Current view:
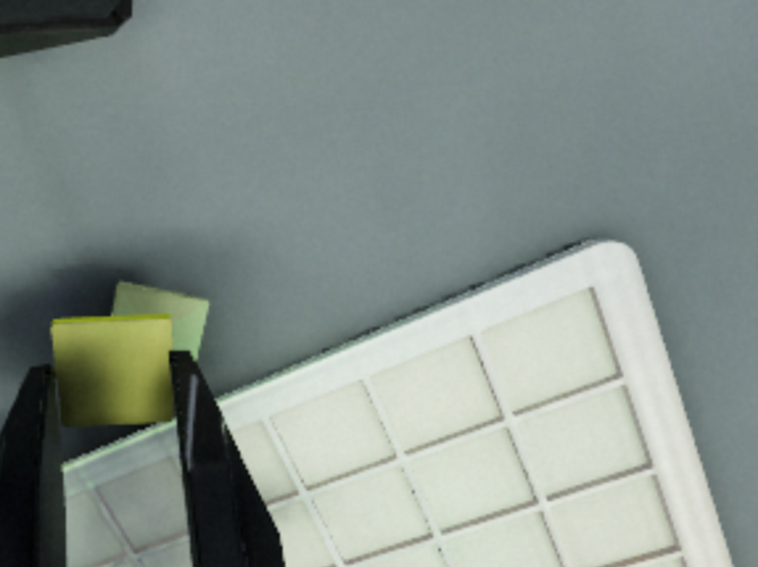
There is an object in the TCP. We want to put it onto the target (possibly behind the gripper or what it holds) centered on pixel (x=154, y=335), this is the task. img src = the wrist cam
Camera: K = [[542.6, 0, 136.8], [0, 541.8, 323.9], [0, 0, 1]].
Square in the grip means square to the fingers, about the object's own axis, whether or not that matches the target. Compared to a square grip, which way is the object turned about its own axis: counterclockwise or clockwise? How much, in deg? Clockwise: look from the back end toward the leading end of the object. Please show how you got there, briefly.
Across its leading end, its midline runs from (57, 371) to (171, 366)
Square in the fingers, that would run from (58, 373) to (171, 364)
So it's rolled about 2° clockwise
Answer: 2 deg clockwise

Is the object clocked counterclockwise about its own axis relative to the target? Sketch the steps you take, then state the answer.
Across its leading end, its midline runs from (57, 371) to (171, 366)
Matched to the target, that would run from (57, 360) to (170, 376)
So it's rolled about 12° counterclockwise
Answer: Yes

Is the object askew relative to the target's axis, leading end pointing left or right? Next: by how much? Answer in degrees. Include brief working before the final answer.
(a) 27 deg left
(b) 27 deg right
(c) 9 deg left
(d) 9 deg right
Leading end at (114, 368)
10 mm back along its center line: (114, 390)
If it were straight, that would be at (107, 386)
The difference has a component of 7.4 px right
At about 4.62 px/mm, that's 7.4 / 4.62 = 1.6 mm
Its back end leans asin(1.6 / 10) = 9° that way, so its leading end points left
Answer: c

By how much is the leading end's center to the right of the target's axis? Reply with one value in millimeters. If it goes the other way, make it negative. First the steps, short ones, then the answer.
Leading end at (114, 368), target at (154, 335)
Gap along the axis ≈ 32.5 mm
Pushed straight on, it lands at (132, 326)
Its miss has a component of 23.8 px left
Scale that way ≈ 3.45 px/mm
Offset = 23.8 / 3.45 = 6.9 mm
Answer: -6.9

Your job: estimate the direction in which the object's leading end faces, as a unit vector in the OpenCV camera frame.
[-0.02, -0.38, 0.92]

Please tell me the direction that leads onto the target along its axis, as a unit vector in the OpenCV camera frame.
[0.12, -0.30, 0.95]
